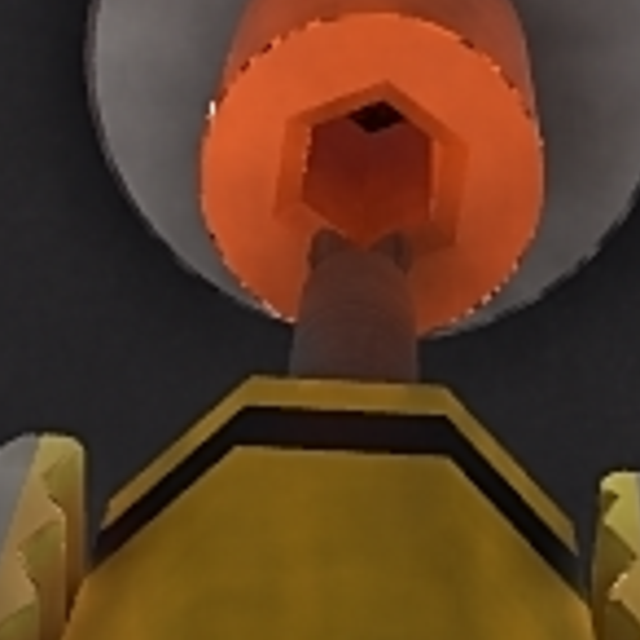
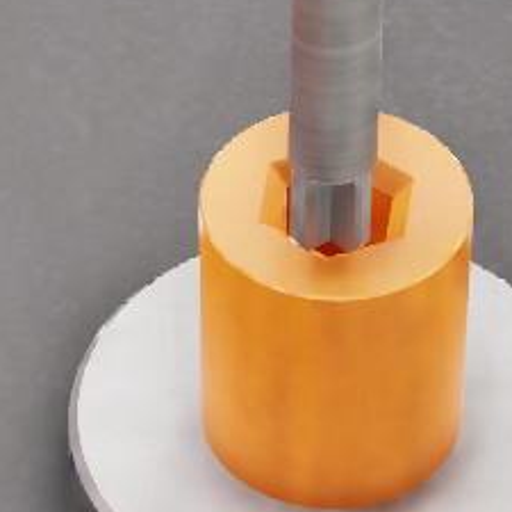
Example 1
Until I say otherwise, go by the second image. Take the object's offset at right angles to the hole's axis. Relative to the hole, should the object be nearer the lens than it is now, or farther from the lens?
Farther

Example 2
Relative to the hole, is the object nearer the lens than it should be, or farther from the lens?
Nearer

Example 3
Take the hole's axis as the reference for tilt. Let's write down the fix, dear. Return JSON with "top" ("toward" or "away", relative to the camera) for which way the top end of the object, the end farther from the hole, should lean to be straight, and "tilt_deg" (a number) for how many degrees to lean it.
{"top": "toward", "tilt_deg": 6}

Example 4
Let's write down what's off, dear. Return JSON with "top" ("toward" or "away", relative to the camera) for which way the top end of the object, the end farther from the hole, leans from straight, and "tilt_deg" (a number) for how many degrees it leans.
{"top": "away", "tilt_deg": 6}

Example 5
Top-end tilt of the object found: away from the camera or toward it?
The top end is tilted 6° away from the camera.
